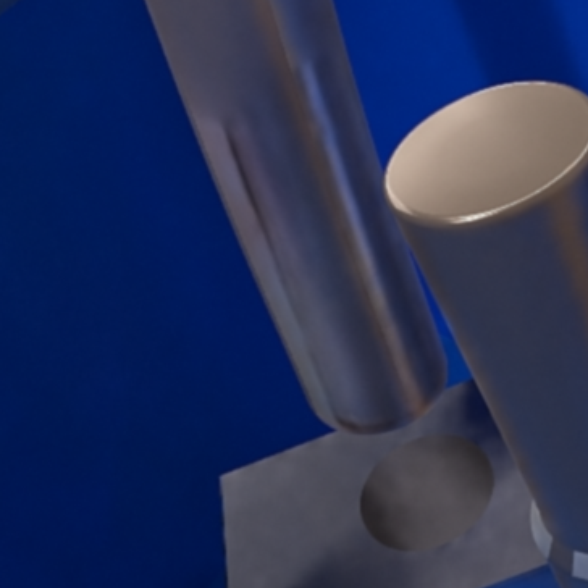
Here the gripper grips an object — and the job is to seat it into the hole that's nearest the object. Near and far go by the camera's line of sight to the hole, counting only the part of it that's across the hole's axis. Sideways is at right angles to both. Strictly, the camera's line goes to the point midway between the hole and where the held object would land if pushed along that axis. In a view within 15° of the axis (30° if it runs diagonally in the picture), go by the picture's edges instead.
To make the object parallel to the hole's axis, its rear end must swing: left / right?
Left
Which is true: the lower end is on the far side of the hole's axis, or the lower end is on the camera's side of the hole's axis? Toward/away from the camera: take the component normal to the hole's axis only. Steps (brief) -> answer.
Lower end at [382, 392], hole at [426, 490]
Gap along the axis ≈ 24.0 mm
Pushed straight in, it lands at [441, 492]
Its miss has a component of 9.6 px towards the camera
Scale that way ≈ 5.57 px/mm
Offset = 9.6 / 5.57 = 1.7 mm
Answer: Camera's side
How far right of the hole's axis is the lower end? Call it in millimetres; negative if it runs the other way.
+1.7
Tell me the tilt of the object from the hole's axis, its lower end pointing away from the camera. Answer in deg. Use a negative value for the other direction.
-7
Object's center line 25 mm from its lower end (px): [328, 235]
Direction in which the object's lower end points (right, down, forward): [0.22, 0.83, 0.52]
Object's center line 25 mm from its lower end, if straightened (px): [306, 264]
